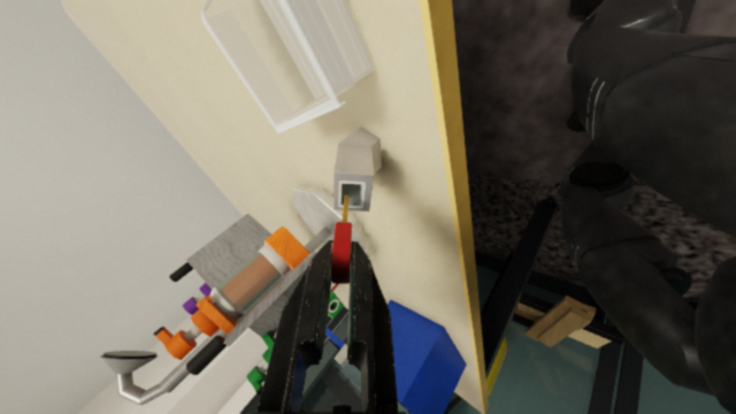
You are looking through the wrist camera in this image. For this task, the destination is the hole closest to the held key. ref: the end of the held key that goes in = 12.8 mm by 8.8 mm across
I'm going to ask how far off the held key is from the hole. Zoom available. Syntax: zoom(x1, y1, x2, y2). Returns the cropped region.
zoom(300, 140, 420, 260)
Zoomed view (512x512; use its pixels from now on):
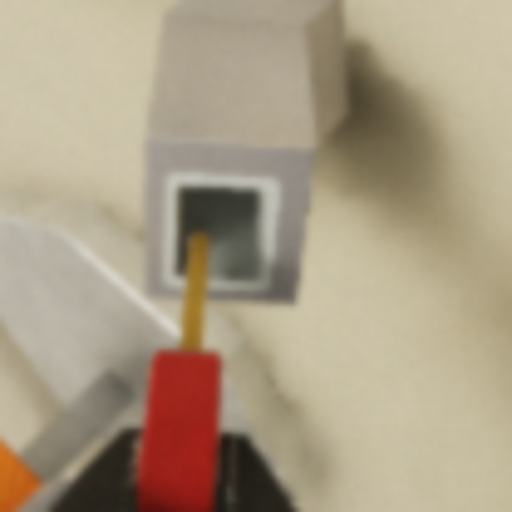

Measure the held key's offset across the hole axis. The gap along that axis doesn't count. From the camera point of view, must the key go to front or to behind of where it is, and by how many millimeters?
To front, 2.3 mm

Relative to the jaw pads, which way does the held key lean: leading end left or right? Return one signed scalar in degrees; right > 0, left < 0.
0

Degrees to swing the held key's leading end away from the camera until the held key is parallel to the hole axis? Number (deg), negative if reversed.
2
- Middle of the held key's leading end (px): (199, 248)
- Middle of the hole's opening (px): (220, 235)
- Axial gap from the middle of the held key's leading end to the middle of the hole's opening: 0.9 mm
